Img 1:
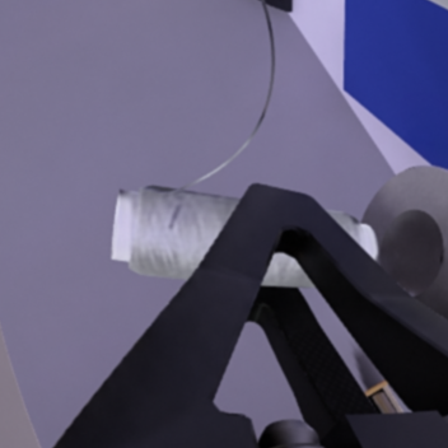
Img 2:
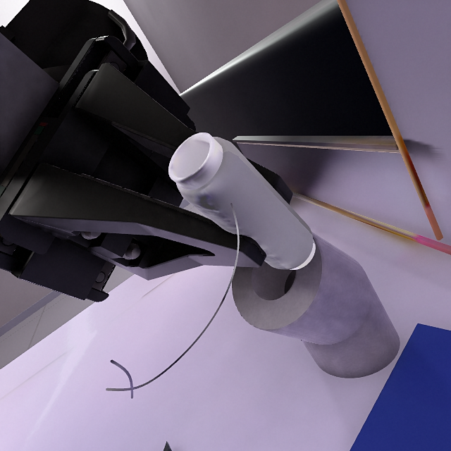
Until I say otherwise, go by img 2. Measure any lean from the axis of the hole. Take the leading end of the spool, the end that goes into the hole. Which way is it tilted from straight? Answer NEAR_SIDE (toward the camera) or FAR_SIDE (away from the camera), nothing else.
FAR_SIDE
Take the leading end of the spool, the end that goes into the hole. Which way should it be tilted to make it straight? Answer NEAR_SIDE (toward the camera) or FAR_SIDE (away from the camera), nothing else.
NEAR_SIDE
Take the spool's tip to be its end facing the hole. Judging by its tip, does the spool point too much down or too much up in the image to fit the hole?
down
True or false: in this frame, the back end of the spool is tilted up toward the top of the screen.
True
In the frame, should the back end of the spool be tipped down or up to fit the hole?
down
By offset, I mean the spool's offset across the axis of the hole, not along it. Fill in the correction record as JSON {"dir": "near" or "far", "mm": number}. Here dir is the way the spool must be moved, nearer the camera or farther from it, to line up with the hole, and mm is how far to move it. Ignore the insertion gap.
{"dir": "far", "mm": 8}
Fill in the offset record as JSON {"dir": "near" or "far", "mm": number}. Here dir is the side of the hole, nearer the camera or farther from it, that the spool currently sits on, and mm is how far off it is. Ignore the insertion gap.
{"dir": "near", "mm": 8}
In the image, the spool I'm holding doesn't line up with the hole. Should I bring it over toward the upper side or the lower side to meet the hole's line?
lower
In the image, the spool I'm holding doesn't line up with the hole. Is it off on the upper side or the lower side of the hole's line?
upper
